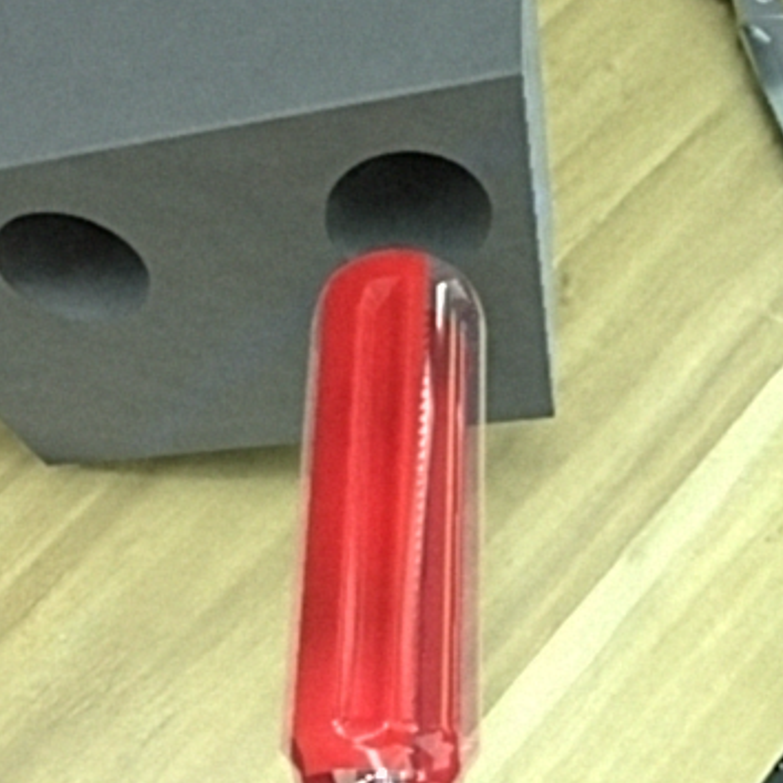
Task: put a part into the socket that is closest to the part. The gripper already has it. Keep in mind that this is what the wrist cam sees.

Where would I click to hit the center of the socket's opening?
[407, 220]
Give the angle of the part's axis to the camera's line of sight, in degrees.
50
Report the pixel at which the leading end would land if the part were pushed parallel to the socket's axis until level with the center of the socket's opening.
[404, 179]
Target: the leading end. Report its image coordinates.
[399, 293]
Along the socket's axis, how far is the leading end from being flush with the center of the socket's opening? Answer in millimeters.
18.7 mm
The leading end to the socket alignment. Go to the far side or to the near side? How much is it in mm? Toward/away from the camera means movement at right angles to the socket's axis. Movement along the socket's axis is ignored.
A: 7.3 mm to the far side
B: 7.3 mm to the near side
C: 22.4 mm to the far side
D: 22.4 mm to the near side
A
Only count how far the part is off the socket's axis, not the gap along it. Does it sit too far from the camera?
No.
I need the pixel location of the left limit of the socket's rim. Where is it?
[323, 218]
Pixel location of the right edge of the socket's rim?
[492, 222]
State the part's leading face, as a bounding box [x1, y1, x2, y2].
[328, 240, 471, 340]
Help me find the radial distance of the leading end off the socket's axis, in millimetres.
7.3
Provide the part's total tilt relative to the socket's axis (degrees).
0
